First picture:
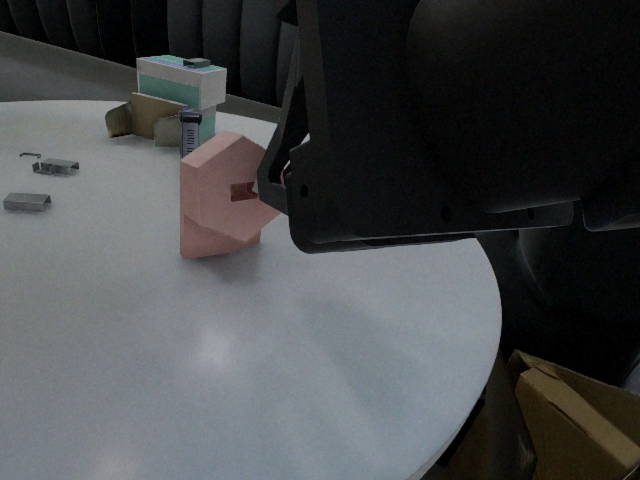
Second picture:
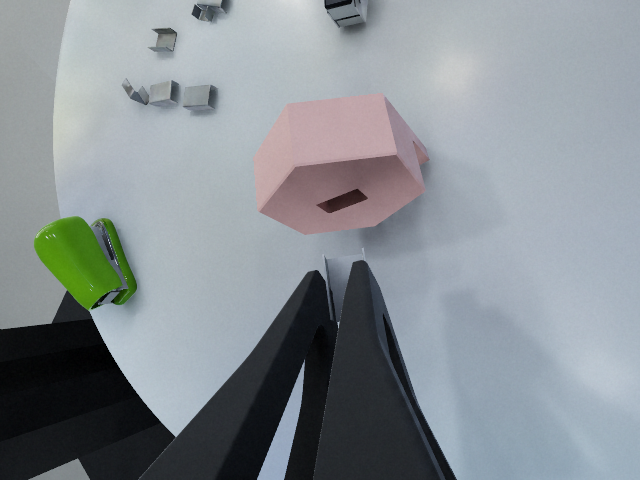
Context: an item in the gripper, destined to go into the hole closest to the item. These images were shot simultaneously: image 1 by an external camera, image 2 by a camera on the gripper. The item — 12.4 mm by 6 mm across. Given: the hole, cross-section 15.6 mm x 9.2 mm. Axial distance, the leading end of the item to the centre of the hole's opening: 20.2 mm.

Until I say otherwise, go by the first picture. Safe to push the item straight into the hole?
Not yet. Roll the item 22° counterclockwise, as seen from its back end. Move the item 5.1 mm toward the bottom of the picture and 2.7 mm to the far side. Then guide it straight in.
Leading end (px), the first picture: (264, 189)
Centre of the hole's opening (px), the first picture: (244, 191)
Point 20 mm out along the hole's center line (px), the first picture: (264, 200)
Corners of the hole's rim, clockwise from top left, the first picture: (230, 184), (257, 181), (257, 198), (230, 202)
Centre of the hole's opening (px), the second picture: (342, 201)
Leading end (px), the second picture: (343, 254)
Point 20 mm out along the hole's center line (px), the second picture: (352, 257)
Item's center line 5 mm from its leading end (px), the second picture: (346, 269)
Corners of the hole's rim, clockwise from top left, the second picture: (315, 205), (357, 188), (369, 198), (329, 213)
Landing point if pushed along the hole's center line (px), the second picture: (334, 195)
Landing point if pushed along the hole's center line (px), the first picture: (244, 180)
